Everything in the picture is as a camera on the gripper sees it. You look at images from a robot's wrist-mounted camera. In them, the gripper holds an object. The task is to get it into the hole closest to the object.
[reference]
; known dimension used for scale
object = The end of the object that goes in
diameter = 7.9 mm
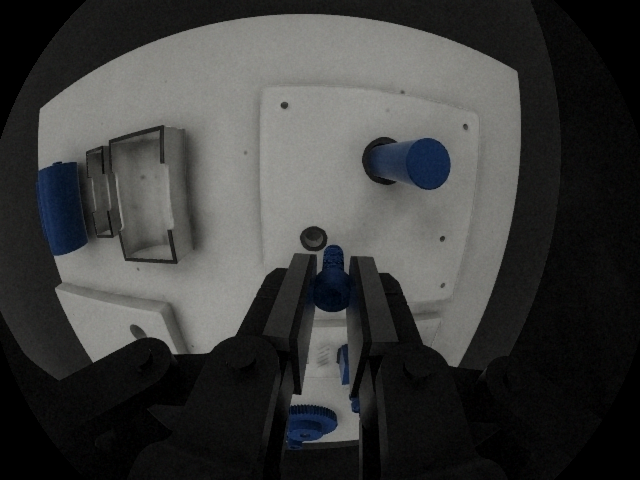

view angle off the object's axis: 29 degrees
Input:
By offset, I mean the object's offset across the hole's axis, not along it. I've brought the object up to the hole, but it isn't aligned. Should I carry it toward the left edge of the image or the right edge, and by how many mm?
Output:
The left edge, 7.5 mm
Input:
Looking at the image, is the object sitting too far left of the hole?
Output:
No
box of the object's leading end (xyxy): [323, 244, 343, 261]
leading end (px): (333, 253)
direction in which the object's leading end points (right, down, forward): [0.07, -0.44, 0.90]
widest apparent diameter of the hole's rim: 19 px
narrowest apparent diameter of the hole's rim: 17 px
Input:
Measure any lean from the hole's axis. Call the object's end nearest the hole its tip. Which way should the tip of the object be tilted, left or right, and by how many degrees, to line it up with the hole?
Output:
Left, 7 degrees
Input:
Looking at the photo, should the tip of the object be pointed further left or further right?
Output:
It should be pointed further left.
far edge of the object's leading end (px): (334, 261)
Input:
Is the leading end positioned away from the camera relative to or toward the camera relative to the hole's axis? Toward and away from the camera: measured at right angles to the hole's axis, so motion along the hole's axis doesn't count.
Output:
away
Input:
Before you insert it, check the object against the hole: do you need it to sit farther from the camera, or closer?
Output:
Closer
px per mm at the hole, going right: 2.1
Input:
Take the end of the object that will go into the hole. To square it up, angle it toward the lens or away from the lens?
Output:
Away from the lens
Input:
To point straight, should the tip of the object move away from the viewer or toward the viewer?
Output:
away
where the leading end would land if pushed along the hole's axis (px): (330, 239)
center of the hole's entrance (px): (313, 239)
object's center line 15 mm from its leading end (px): (333, 274)
